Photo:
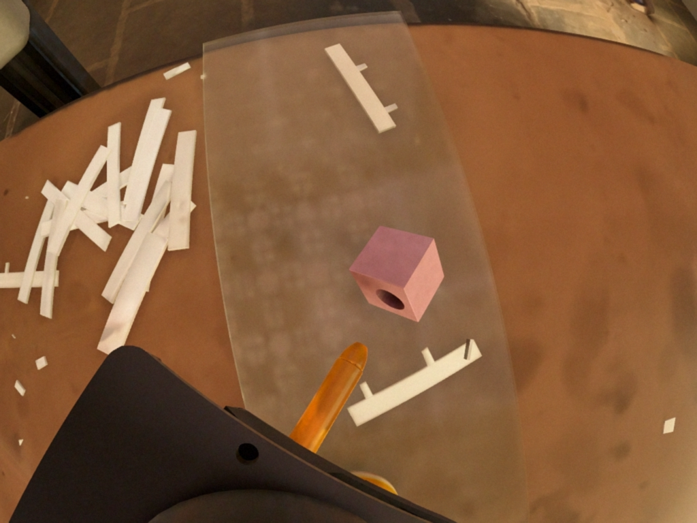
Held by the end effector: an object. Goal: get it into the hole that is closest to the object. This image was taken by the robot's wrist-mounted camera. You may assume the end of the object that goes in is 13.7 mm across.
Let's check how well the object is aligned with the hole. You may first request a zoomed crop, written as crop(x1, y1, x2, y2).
crop(270, 290, 450, 470)
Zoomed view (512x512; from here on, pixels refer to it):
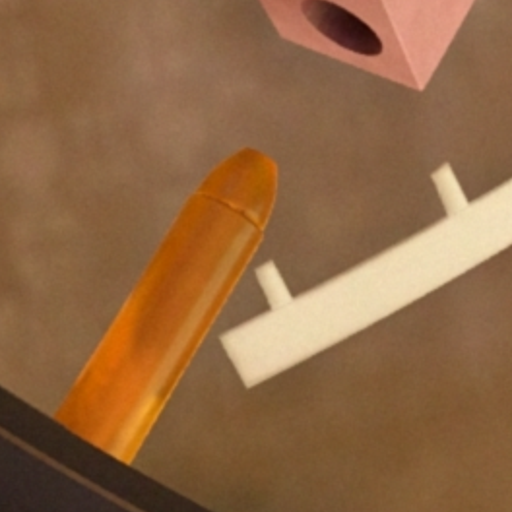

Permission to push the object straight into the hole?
Not yet. Swing the object's tail end 3° to the left and 4° away from the viewer, pivoting on its leading end. Then guide it straight in.
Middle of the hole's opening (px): [341, 27]
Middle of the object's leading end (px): [260, 157]
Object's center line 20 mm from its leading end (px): [199, 260]
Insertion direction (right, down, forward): [0.54, -0.75, 0.38]
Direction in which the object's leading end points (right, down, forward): [0.49, -0.75, 0.45]
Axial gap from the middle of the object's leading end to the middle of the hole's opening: 2.7 cm
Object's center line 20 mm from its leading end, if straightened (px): [193, 258]
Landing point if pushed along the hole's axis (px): [343, 28]
